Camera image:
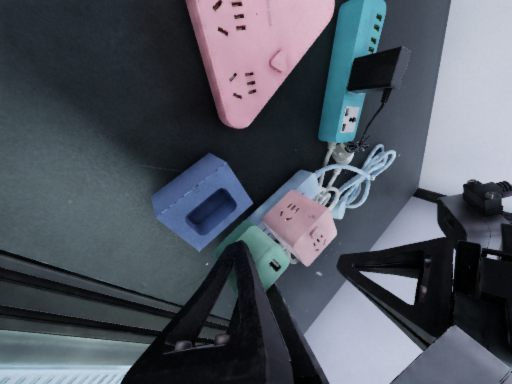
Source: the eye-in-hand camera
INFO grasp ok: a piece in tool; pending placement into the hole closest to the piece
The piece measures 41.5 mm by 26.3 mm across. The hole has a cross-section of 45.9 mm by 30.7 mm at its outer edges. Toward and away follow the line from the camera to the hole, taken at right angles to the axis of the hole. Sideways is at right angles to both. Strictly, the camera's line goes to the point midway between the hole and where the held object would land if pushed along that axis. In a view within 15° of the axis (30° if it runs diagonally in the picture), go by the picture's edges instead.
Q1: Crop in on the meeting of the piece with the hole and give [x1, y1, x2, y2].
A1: [130, 170, 300, 340]
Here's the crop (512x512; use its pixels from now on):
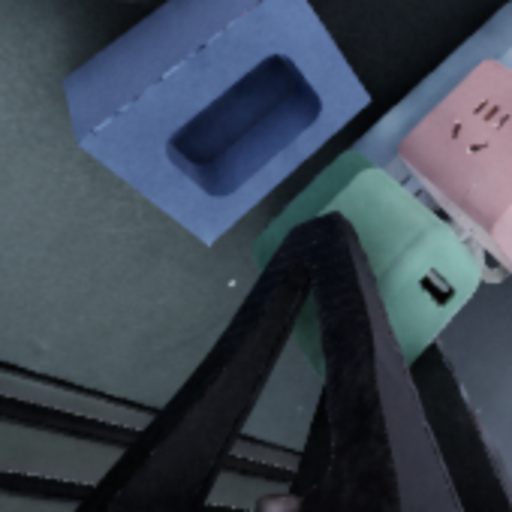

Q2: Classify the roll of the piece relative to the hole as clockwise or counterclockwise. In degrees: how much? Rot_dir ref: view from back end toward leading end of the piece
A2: 3° counterclockwise

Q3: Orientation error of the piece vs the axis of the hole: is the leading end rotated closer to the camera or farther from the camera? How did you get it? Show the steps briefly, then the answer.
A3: Leading end at [303, 193]
50 mm back along its center line: [383, 291]
If it were straight, that would be at [392, 304]
The difference has a component of 14.6 px closer to the camera
At about 2.4 px/mm, that's 14.6 / 2.4 = 6.1 mm
Its back end leans asin(6.1 / 50) = 7° that way, so its leading end points farther from the camera
Answer: farther

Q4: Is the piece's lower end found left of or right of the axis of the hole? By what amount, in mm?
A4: 0.4 mm right

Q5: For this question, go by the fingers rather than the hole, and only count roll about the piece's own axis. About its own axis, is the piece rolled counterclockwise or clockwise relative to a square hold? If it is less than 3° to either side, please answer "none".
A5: none

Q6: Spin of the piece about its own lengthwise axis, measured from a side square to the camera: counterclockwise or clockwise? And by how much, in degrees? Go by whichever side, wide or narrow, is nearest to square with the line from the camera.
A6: 5° counterclockwise

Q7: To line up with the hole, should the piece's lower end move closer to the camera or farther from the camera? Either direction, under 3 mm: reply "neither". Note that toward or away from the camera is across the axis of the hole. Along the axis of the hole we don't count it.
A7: closer

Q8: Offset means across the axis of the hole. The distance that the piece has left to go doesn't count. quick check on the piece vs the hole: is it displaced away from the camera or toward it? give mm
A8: away from the camera, 22.8 mm

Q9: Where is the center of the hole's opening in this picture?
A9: [249, 127]

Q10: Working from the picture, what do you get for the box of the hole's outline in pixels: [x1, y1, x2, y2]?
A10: [155, 45, 328, 204]

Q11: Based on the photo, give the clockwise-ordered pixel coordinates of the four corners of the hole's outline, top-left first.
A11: [155, 148], [280, 45], [328, 109], [219, 204]

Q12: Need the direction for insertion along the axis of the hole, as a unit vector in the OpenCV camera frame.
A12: [-0.54, -0.36, 0.76]

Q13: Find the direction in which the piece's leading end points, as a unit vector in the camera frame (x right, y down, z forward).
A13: [-0.50, -0.26, 0.83]

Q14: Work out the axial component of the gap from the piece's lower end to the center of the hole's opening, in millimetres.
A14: 14.3

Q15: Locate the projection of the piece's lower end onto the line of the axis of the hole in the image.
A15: [267, 149]

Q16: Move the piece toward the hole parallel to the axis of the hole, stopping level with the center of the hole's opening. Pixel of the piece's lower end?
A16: [285, 170]
